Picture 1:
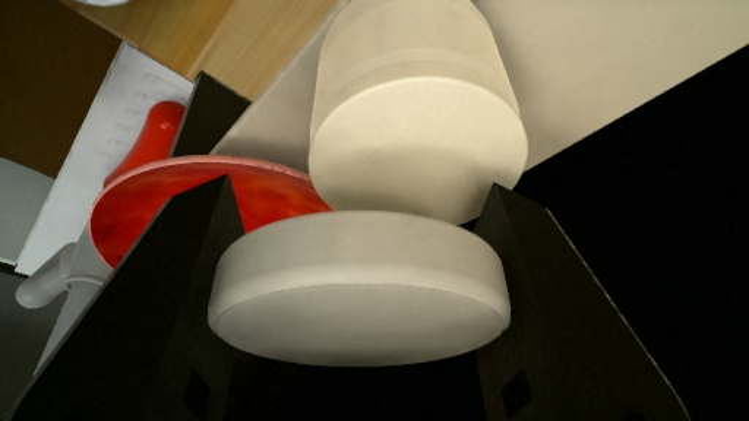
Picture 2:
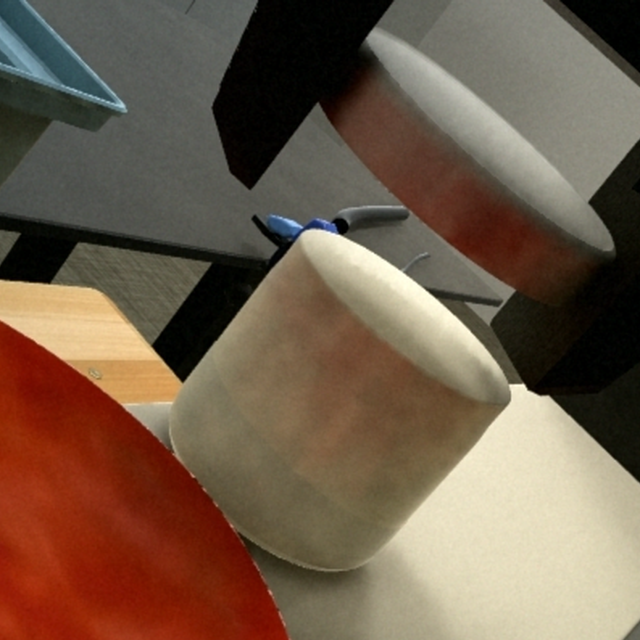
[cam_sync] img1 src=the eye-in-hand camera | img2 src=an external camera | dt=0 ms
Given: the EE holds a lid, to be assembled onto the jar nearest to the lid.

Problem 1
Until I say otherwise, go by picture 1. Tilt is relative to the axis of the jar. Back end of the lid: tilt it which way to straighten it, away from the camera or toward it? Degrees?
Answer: Toward the camera, 6°

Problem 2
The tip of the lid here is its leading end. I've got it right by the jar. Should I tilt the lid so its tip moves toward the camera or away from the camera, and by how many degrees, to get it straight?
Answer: Tip away from the camera, 6°

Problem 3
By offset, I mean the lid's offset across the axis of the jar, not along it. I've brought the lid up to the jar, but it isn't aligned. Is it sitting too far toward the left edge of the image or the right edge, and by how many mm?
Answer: The left edge, 10.3 mm

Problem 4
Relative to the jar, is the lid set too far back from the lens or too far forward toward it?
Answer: Too far back from the lens, 5.8 mm.

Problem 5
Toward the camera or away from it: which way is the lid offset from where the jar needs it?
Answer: Away
